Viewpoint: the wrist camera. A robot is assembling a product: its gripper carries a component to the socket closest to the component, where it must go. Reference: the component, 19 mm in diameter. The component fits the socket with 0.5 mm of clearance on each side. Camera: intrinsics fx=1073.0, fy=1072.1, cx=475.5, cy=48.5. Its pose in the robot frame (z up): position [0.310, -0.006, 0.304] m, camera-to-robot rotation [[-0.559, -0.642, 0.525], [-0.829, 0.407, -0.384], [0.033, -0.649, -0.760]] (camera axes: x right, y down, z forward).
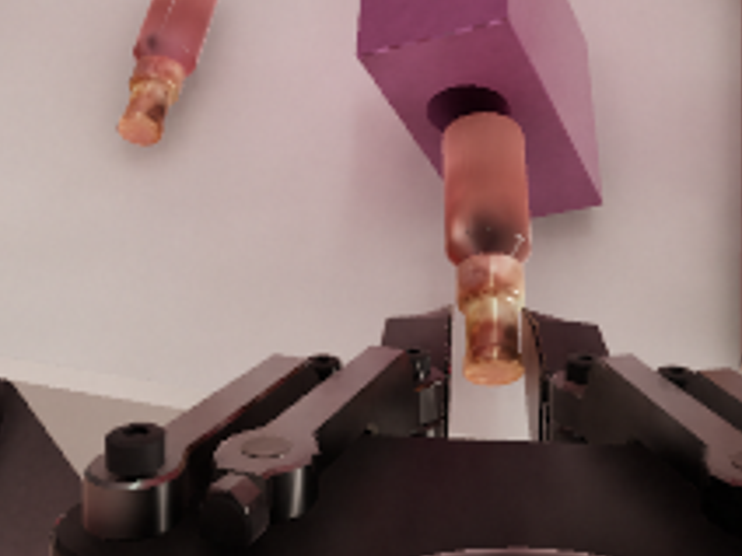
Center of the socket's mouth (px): (468, 111)
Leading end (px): (482, 132)
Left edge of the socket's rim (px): (425, 112)
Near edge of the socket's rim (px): (467, 84)
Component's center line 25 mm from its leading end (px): (487, 225)
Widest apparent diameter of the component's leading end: 79 px
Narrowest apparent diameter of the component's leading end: 45 px
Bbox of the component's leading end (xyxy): [443, 109, 522, 154]
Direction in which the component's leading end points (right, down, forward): [-0.03, -0.77, 0.64]
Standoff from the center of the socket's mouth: 5.0 mm
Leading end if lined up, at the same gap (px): (468, 128)
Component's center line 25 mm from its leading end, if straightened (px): (484, 224)
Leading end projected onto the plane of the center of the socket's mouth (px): (482, 115)

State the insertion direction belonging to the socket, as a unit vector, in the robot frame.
[0.84, -0.55, 0.00]

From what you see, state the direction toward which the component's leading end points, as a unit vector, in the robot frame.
[0.85, -0.53, 0.01]

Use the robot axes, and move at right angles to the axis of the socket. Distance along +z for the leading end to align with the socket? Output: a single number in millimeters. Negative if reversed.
1.4

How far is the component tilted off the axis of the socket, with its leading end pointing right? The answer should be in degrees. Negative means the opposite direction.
-1
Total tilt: 1°
